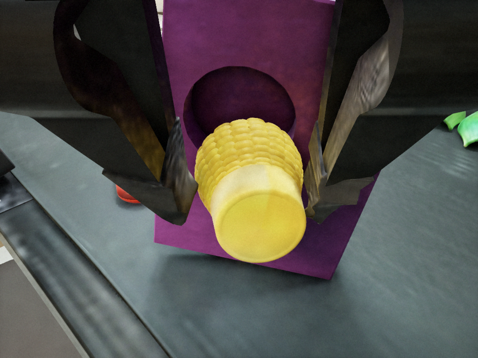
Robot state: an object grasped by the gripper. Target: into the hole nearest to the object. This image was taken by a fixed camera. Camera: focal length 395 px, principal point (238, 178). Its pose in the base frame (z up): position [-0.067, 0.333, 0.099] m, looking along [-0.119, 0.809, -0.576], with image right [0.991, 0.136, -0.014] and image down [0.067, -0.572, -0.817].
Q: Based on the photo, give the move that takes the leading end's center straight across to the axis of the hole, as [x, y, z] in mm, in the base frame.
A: [-3.6, 0.0, 14.7]
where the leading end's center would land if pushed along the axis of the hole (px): (248, 156)
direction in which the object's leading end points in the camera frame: [-0.09, -0.48, 0.87]
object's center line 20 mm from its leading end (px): (253, 193)
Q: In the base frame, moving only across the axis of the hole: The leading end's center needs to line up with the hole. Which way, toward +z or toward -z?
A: +z
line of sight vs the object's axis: 28°
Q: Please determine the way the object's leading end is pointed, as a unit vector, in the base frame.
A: [-0.22, 0.97, -0.10]
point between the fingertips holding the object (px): (249, 210)
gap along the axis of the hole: 6 mm
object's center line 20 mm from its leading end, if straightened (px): (239, 198)
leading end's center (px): (246, 165)
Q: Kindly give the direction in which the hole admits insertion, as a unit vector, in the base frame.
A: [0.00, 1.00, 0.00]
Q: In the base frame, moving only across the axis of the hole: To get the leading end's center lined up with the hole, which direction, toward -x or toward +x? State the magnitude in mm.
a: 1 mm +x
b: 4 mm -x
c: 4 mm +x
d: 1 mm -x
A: b
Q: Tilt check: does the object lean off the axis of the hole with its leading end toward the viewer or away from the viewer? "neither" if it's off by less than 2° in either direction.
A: away
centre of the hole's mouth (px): (238, 121)
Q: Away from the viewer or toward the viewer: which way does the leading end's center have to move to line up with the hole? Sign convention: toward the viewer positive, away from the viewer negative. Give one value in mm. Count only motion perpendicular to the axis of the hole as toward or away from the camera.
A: 14
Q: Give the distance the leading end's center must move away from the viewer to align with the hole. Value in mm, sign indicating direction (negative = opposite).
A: -14
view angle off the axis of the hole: 28°
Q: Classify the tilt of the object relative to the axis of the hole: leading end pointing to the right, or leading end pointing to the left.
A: left
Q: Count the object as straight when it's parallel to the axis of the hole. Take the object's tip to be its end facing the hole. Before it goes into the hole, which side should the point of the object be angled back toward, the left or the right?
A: It should be angled back toward the right.
